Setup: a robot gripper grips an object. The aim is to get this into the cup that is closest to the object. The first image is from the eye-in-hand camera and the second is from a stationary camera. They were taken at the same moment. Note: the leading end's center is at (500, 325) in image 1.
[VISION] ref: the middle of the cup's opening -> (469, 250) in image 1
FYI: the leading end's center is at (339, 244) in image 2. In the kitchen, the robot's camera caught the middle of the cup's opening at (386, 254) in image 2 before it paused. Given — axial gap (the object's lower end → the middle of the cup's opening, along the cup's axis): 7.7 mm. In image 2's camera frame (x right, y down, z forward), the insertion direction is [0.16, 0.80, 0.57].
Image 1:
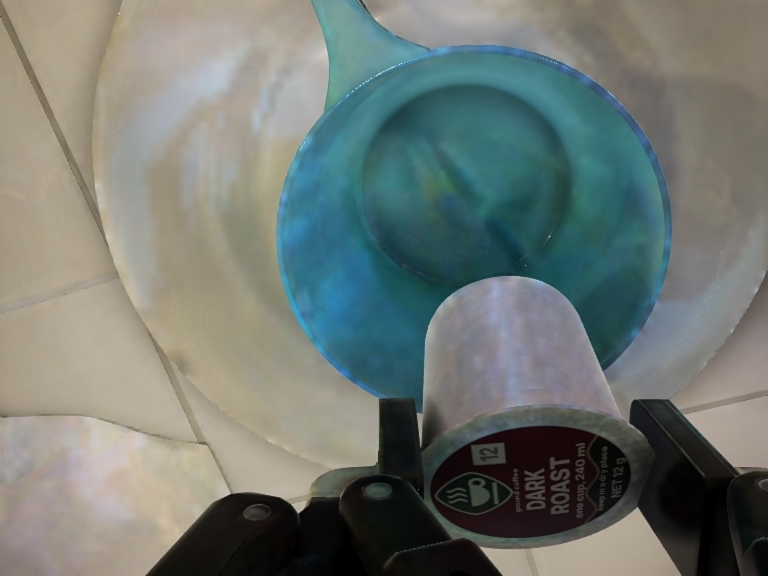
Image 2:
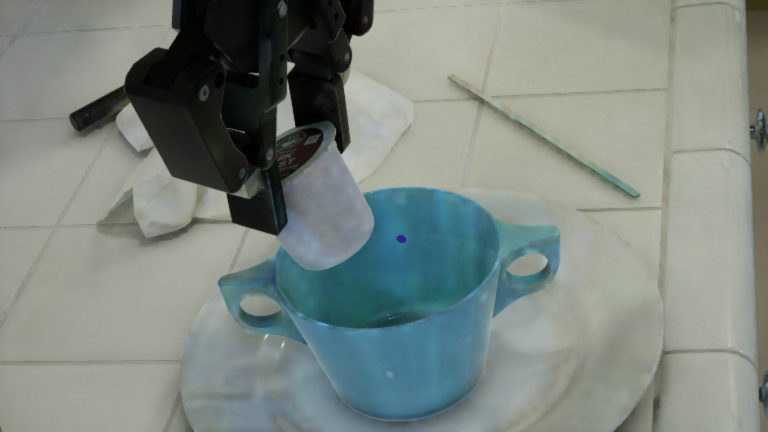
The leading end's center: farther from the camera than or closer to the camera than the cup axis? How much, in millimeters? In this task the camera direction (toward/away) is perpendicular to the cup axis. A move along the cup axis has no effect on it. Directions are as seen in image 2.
3.4 mm farther

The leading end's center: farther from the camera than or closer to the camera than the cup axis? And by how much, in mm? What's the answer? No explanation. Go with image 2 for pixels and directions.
3.4 mm farther

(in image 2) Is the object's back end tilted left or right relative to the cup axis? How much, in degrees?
20° left

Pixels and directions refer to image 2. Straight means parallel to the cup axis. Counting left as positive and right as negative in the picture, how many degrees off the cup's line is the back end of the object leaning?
20°

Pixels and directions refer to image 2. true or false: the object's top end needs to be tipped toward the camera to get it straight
true
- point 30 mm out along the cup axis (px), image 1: (475, 295)
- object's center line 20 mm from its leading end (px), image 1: (511, 388)
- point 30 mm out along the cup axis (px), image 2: (374, 195)
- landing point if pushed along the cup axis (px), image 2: (342, 258)
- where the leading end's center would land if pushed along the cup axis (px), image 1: (498, 313)

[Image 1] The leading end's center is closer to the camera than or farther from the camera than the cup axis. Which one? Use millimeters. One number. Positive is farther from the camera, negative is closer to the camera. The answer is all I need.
18.0

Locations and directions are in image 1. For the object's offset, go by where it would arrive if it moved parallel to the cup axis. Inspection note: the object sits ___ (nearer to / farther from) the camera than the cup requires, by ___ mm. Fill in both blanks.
Farther from, 18.0 mm
